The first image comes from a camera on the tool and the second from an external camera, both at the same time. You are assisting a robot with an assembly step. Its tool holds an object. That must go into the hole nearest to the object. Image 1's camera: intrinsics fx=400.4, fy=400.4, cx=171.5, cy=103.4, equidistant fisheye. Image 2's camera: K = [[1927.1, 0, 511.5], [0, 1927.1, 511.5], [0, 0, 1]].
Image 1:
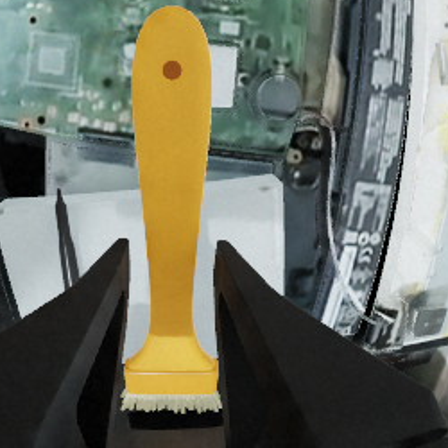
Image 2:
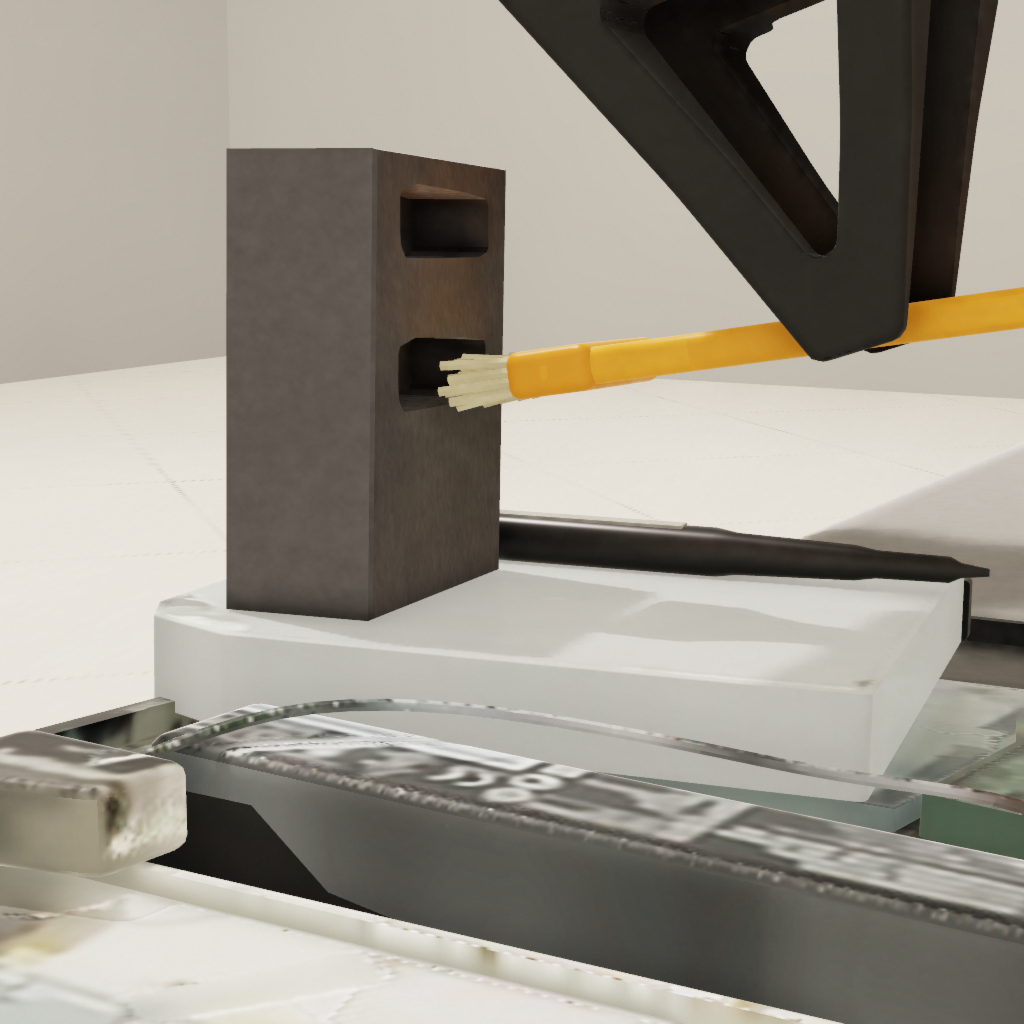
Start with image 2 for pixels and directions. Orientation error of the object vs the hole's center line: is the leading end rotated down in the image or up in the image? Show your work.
Leading end at (485, 380)
50 mm back along its center line: (763, 342)
If it were straight, that would be at (773, 391)
The difference has a component of 48.9 px up in the image
At about 6.23 px/mm, that's 48.9 / 6.23 = 7.8 mm
Its rear end leans asin(7.8 / 50) = 9° that way, so its leading end points down in the image
Final answer: Down
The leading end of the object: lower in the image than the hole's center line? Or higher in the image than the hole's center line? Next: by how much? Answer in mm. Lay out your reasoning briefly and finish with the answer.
Leading end at (485, 380), hole at (444, 370)
Gap along the axis ≈ 6.6 mm
Pushed straight in, it lands at (449, 379)
Its miss has a component of 8.0 px down in the image
Scale that way ≈ 5.84 px/mm
Offset = 8.0 / 5.84 = 1.4 mm
Final answer: Lower, 1.4 mm
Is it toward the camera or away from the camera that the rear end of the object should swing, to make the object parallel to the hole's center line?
Away
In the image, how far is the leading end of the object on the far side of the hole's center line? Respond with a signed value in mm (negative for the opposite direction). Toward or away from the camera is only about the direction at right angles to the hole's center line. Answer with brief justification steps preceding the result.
Image 2: leading end at (485, 380), hole at (444, 370)
Image 1: leading end at (171, 405), hole at (179, 419)
Let g be the gap along the axis, d the offset away from image 2's camera, and s the offset downward in image 2
s ≈ 1.4 mm
In image 2 it looks 7.0 mm out along the axis: 0.93 g + 0.37 d = 7.0
In image 1 it looks -2.1 mm across the axis (right is positive): -0.99 d + 0.16 s = -2.1
Solving: g = 6.6 mm, d = 2.3 mm
Final answer: 2.3
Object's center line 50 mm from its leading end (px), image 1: (171, 313)
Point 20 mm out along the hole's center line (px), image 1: (174, 383)
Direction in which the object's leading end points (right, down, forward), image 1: [0.00, 0.98, 0.20]
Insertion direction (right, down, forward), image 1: [0.10, 0.99, 0.04]
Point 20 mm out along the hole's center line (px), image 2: (555, 375)
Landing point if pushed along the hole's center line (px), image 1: (173, 416)
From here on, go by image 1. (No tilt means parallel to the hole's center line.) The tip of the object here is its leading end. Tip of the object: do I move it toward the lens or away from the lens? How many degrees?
Toward the lens, 10°
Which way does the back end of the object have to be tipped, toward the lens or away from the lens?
Away from the lens
